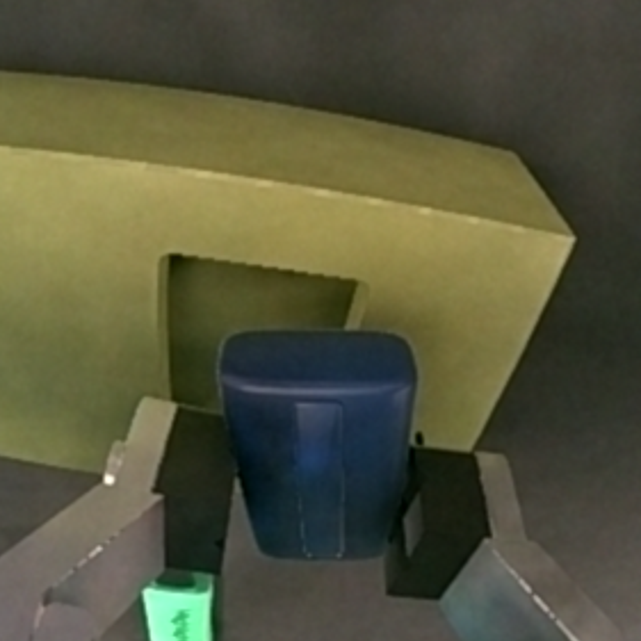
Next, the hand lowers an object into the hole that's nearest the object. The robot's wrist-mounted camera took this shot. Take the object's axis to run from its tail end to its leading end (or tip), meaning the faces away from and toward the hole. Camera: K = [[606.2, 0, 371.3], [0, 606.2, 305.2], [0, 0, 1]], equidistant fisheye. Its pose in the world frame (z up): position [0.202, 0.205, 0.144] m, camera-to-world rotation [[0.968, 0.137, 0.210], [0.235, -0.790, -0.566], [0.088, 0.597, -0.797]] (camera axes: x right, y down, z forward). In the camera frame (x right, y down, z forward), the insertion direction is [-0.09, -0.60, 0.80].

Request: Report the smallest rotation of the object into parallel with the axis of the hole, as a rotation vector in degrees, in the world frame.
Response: [3, 4, 0]

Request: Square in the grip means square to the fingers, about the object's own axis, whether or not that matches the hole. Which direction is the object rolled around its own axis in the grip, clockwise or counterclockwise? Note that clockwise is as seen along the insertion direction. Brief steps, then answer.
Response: Across its leading end, its midline runs from (244, 425) to (395, 426)
Square in the fingers, that would run from (244, 413) to (392, 438)
So it's rolled about 13° counterclockwise
=> counterclockwise

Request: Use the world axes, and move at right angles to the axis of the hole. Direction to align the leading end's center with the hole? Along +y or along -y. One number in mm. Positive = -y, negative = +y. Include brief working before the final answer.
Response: Move right ≈ -10.9 mm, along [0.99, 0.12, 0.00]
Move farther from the camera ≈ -3.7 mm, along [0.12, -0.99, 0.00]
y: -10.9 × 0.12 + -3.7 × -0.99 = 2.4 mm
=> -2.4

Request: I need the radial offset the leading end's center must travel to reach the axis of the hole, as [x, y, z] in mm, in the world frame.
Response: [-11.3, 2.3, 0.0]

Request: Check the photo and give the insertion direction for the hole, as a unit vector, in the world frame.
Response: [0.00, 0.00, -1.00]

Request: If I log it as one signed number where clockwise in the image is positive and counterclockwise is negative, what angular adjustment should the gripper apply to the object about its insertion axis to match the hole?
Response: 12°

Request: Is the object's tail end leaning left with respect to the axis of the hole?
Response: yes

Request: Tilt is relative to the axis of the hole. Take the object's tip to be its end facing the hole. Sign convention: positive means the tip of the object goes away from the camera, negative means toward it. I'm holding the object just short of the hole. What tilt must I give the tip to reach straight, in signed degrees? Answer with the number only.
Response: -4

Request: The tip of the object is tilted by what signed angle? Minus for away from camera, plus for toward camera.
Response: -4°

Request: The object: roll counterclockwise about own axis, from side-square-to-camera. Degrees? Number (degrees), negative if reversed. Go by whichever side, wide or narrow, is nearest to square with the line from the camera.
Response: 3

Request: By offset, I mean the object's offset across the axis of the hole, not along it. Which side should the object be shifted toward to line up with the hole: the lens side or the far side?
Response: the lens side

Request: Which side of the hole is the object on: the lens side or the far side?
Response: the far side

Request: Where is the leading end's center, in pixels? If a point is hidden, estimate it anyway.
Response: (319, 426)

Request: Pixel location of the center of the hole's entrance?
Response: (248, 380)

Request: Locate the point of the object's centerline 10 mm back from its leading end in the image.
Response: (317, 476)

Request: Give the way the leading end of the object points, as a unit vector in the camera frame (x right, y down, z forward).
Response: [-0.03, -0.54, 0.84]

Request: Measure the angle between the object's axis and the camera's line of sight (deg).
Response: 44°

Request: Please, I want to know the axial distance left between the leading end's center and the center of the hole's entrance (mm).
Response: 5.6 mm

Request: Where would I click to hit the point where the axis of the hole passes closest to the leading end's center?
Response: (246, 407)

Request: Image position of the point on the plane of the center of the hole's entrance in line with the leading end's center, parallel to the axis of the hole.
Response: (318, 400)

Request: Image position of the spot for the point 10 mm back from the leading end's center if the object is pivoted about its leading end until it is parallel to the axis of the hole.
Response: (321, 479)
